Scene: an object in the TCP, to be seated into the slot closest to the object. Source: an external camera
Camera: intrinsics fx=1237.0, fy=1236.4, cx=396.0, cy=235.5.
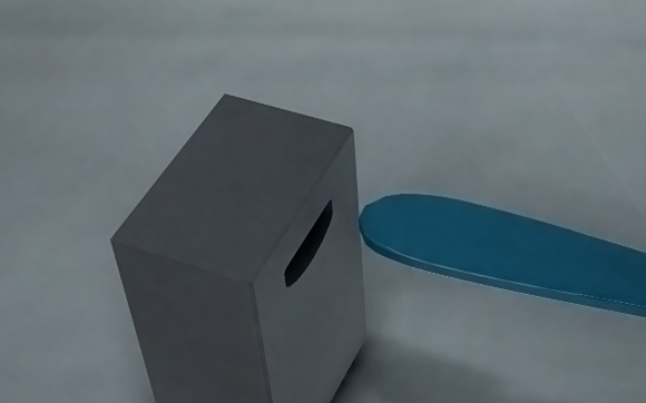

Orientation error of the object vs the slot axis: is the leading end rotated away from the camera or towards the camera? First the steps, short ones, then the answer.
Leading end at [362, 217]
30 mm back along its center line: [577, 278]
If it were straight, that would be at [575, 278]
The difference has a component of 2.0 px away from the camera
At about 1.08 px/mm, that's 2.0 / 1.08 = 1.9 mm
Its back end leans asin(1.9 / 30) = 4° that way, so its leading end points towards the camera
So: towards

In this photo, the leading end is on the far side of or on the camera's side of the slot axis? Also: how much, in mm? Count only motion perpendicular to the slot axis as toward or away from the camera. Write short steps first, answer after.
Leading end at [362, 217], slot at [309, 247]
Gap along the axis ≈ 4.2 mm
Pushed straight in, it lands at [334, 209]
Its miss has a component of 12.6 px away from the camera
Scale that way ≈ 2.52 px/mm
Offset = 12.6 / 2.52 = 5.0 mm
So: far side, 5.0 mm

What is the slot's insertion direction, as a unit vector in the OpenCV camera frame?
[-0.92, -0.27, 0.28]

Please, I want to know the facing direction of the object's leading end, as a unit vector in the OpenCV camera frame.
[-0.94, -0.27, 0.22]
